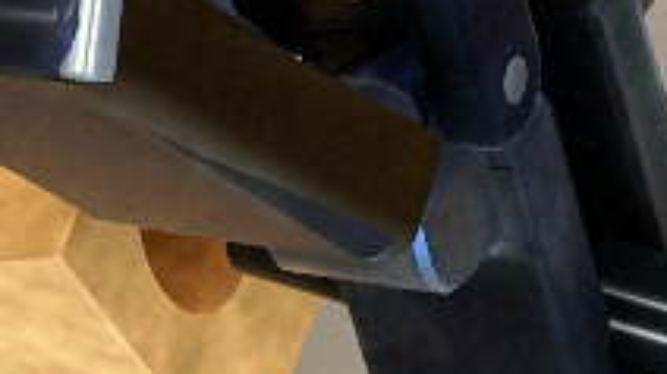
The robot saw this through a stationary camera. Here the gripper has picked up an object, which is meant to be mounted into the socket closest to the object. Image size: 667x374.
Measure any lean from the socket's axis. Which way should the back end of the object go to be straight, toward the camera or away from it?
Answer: Toward the camera, by 6.3°.
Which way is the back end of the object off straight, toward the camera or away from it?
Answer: Away from the camera, by 6.3°.
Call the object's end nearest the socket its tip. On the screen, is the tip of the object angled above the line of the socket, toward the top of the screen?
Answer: Yes
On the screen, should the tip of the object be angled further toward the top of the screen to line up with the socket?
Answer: No
